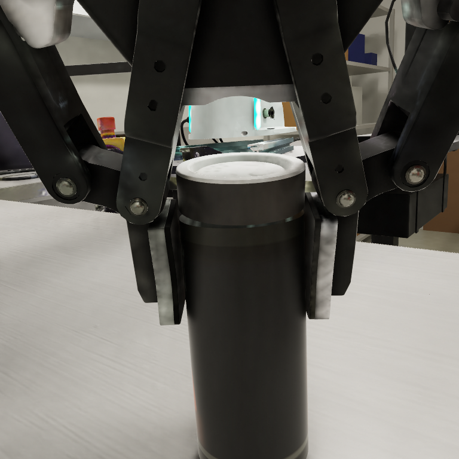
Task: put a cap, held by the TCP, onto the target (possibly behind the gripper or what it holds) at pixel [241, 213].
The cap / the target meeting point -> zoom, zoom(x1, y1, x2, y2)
zoom(110, 60, 370, 320)
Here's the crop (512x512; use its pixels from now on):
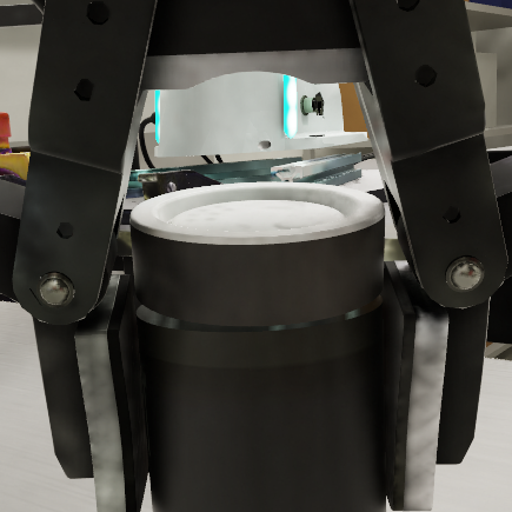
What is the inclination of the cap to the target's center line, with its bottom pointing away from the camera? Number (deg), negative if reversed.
6.9
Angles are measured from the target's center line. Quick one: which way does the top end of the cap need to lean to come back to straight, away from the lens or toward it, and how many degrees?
Away from the lens, 6.9°
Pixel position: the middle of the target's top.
(258, 302)
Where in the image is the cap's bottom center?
(258, 283)
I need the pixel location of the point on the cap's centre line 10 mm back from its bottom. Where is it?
(256, 224)
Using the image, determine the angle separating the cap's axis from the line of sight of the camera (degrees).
72.6°
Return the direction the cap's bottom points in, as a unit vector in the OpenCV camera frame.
[0.04, 0.93, 0.35]
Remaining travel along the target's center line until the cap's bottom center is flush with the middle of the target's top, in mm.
3.0 mm
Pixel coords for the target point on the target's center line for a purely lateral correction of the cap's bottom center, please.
(257, 284)
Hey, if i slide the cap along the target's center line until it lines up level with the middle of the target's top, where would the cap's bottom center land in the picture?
(259, 302)
